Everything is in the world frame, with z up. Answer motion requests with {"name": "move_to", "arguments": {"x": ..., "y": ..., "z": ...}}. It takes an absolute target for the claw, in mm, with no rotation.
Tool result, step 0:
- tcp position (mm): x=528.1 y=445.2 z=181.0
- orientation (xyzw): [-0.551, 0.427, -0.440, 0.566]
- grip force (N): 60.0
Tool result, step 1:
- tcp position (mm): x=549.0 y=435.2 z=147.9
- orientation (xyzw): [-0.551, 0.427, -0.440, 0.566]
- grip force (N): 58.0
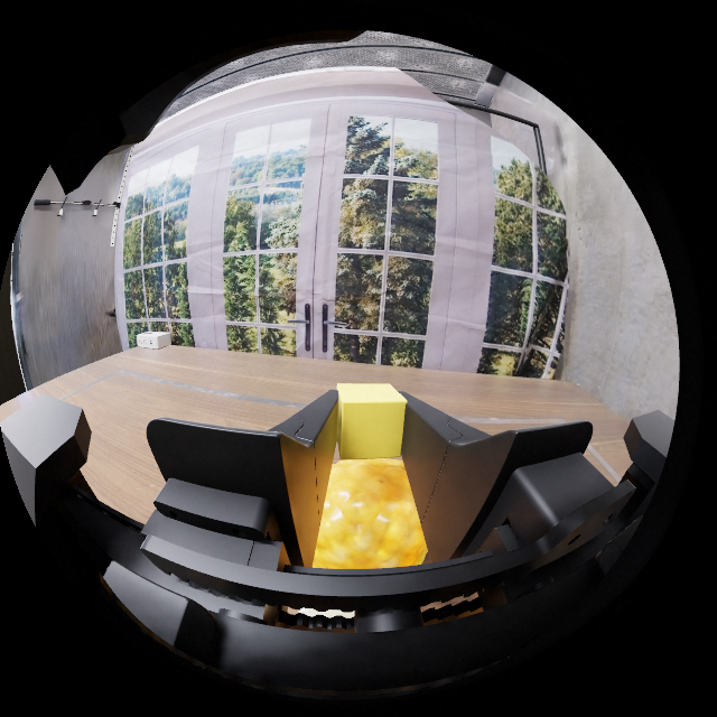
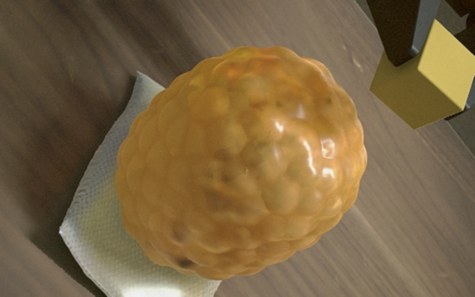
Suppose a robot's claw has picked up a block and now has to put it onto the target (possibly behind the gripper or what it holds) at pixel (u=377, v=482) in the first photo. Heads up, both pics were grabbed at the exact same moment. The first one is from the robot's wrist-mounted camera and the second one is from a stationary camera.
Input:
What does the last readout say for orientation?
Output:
[-0.551, 0.427, -0.440, 0.566]
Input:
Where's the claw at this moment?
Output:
x=549.0 y=435.2 z=147.9
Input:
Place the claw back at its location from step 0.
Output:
{"name": "move_to", "arguments": {"x": 528.1, "y": 445.2, "z": 181.0}}
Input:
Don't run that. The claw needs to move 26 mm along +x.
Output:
{"name": "move_to", "arguments": {"x": 575.0, "y": 435.2, "z": 147.9}}
